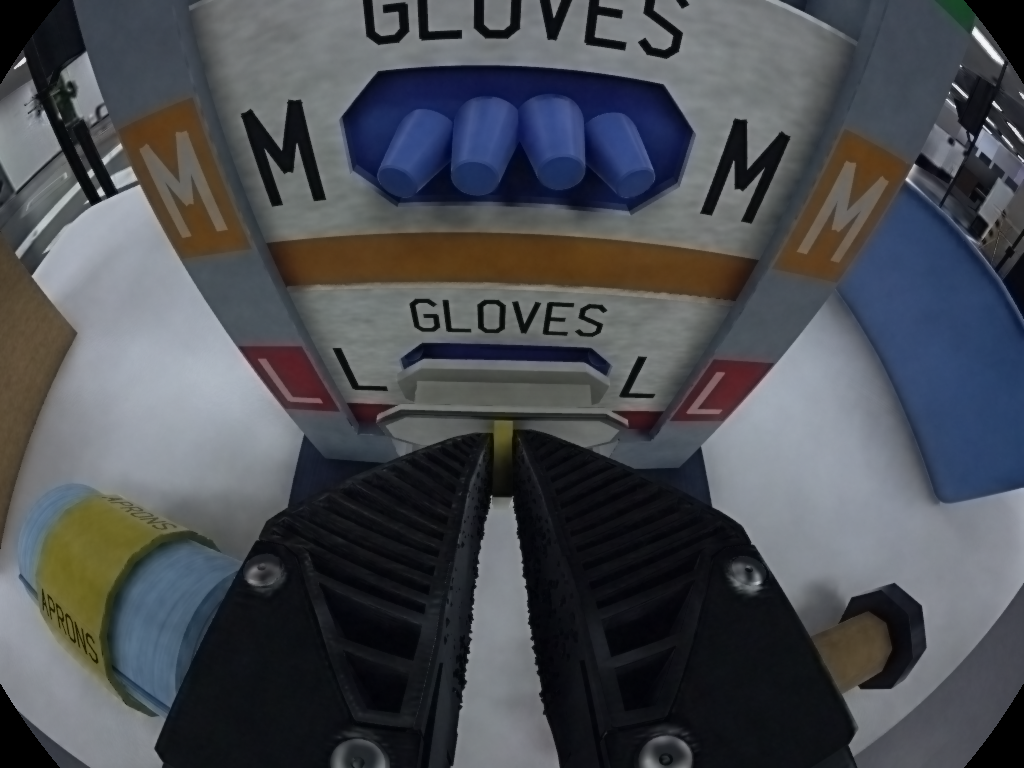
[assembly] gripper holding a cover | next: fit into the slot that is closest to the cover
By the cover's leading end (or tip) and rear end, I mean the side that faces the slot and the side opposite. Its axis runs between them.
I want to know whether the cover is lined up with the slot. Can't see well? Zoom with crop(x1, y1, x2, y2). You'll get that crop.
crop(220, 140, 720, 640)
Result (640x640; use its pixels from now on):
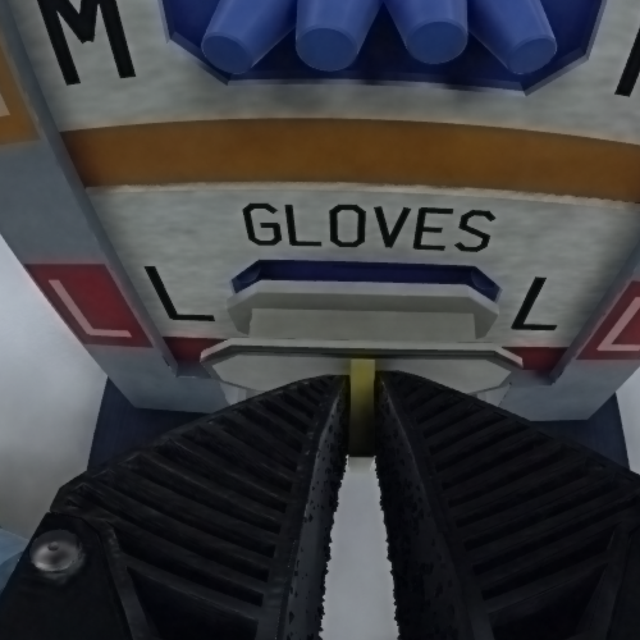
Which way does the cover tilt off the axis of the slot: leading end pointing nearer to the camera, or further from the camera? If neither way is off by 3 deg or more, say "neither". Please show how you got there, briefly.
Leading end at (362, 312)
20 mm back along its center line: (361, 415)
If it were straight, that would be at (360, 410)
The difference has a component of 6.4 px further from the camera
At about 2.16 px/mm, that's 6.4 / 2.16 = 3.0 mm
Its rear end leans asin(3.0 / 20) = 9° that way, so its leading end points nearer to the camera
Answer: nearer
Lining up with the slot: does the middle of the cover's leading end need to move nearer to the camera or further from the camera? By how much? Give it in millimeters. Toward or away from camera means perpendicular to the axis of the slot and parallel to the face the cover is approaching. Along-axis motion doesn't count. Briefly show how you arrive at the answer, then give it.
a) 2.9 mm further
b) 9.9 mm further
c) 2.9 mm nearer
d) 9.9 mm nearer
Leading end at (362, 312), slot at (364, 299)
Gap along the axis ≈ 9.8 mm
Pushed straight in, it lands at (363, 271)
Its miss has a component of 28.1 px nearer to the camera
Scale that way ≈ 2.83 px/mm
Offset = 28.1 / 2.83 = 9.9 mm
Answer: b
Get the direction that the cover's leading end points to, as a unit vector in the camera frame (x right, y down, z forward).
[0.01, -0.91, 0.42]
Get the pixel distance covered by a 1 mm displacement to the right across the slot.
4.6
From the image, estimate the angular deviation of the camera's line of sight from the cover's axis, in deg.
65 deg
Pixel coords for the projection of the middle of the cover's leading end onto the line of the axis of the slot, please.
(364, 338)
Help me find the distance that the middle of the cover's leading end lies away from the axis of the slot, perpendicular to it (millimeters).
9.9 mm
